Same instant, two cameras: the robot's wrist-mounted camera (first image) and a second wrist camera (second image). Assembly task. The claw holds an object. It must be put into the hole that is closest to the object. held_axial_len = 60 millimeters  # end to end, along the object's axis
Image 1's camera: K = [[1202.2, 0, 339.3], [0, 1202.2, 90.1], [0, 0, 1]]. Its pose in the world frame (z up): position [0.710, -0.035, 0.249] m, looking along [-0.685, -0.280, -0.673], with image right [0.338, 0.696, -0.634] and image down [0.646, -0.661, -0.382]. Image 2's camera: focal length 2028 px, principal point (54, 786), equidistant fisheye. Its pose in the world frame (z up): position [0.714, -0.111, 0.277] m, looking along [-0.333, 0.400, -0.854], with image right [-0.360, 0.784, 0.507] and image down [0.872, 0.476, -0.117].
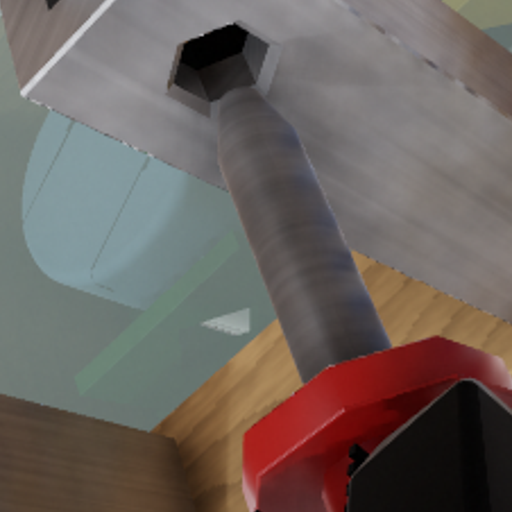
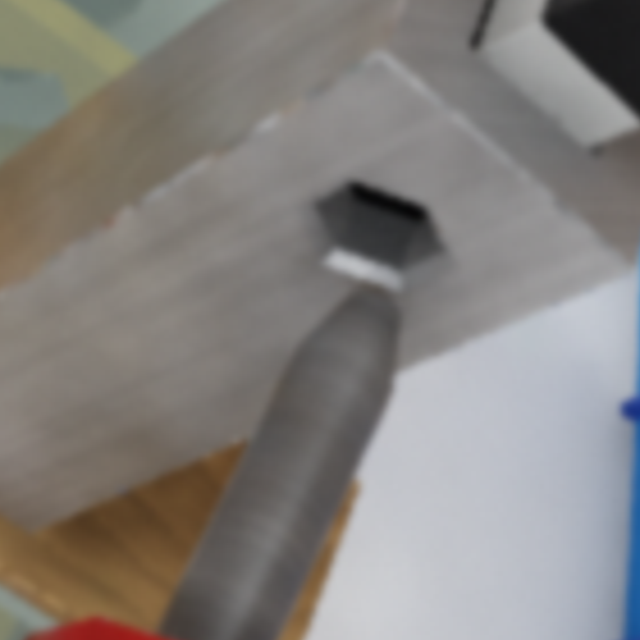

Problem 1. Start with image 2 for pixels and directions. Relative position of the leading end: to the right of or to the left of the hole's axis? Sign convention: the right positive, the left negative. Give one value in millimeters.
1
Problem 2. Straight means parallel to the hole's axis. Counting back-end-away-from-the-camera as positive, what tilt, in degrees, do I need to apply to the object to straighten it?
-2 degrees
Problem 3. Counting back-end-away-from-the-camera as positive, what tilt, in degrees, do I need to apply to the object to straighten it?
-2 degrees
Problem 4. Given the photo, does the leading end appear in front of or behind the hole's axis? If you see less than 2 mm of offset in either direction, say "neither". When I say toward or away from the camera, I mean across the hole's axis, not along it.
neither
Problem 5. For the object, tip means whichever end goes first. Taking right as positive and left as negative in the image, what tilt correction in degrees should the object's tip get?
-4°
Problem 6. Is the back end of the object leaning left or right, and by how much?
Left, 4°
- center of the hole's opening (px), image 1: (223, 69)
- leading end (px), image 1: (238, 100)
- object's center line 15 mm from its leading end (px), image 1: (304, 260)
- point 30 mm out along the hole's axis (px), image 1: (358, 383)
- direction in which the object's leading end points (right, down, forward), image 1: [-0.34, -0.70, 0.63]
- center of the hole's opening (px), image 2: (375, 236)
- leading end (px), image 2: (375, 305)
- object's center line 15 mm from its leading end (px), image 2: (273, 517)
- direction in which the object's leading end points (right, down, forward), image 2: [0.43, -0.85, 0.30]
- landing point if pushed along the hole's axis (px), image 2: (400, 237)
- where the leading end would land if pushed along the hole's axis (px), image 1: (218, 55)
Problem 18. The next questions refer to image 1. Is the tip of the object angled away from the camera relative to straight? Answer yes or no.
no
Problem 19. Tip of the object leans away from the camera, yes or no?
No
